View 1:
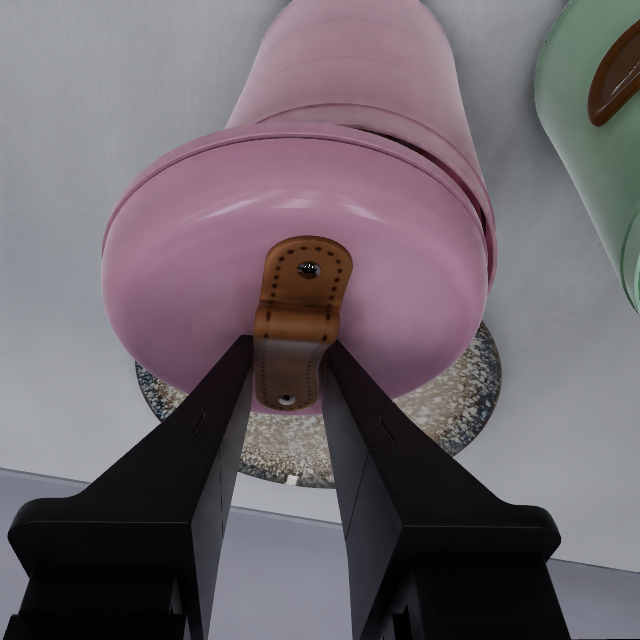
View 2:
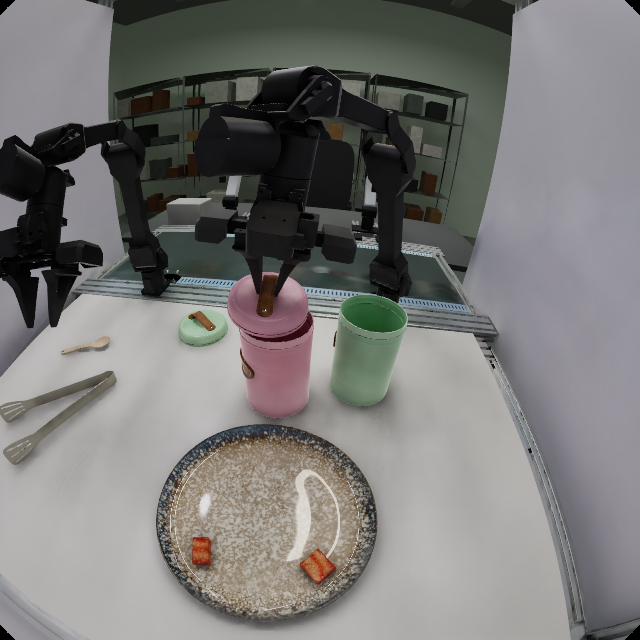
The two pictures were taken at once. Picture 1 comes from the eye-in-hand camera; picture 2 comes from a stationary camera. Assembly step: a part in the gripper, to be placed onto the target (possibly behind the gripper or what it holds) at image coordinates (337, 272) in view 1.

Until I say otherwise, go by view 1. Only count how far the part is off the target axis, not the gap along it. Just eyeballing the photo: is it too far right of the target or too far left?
It's too far left.

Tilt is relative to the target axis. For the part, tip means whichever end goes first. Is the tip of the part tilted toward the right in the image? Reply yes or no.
no

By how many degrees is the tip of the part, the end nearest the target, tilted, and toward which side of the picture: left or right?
6° to the left

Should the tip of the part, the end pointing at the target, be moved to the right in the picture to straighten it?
Yes

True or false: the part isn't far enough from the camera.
True

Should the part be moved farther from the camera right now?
Yes

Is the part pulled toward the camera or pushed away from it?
pulled

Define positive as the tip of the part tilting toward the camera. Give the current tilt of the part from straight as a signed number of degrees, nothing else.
11
